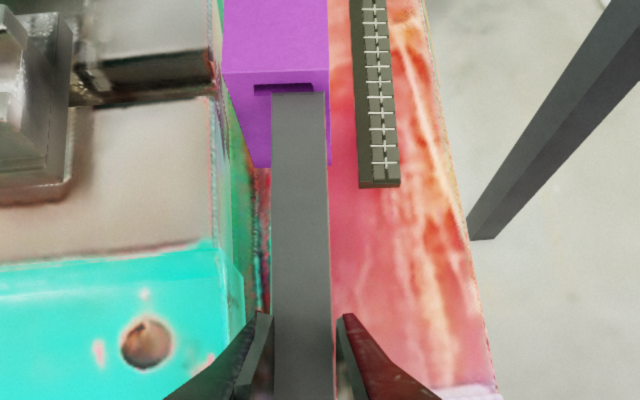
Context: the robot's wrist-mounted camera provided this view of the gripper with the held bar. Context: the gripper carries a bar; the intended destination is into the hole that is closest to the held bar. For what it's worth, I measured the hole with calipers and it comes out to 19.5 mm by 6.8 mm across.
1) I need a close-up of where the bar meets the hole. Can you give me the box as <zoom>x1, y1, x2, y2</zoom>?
<zoom>140, 0, 430, 290</zoom>
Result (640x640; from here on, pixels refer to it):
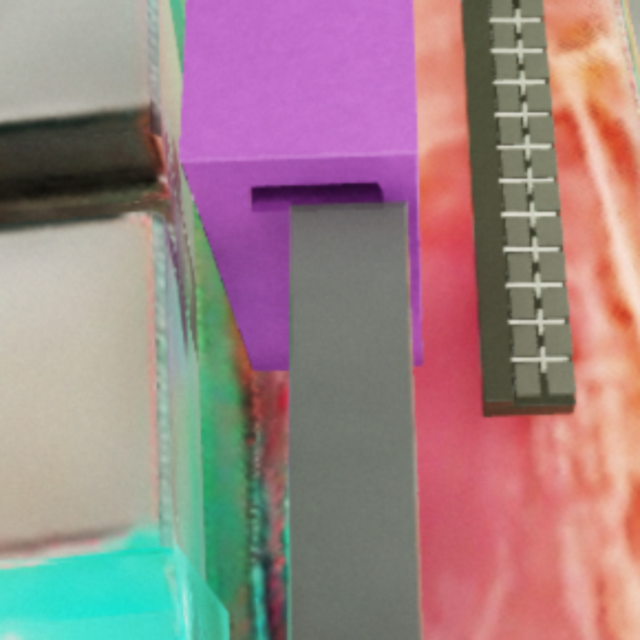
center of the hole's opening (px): (315, 197)
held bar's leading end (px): (348, 206)
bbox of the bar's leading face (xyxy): [290, 197, 407, 215]
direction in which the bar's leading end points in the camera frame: [-0.03, -0.93, 0.36]
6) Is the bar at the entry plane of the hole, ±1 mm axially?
yes
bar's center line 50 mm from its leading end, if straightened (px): (351, 539)
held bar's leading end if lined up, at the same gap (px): (315, 200)
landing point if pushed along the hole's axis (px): (348, 202)
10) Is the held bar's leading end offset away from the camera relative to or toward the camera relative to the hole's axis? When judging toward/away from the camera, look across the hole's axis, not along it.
away
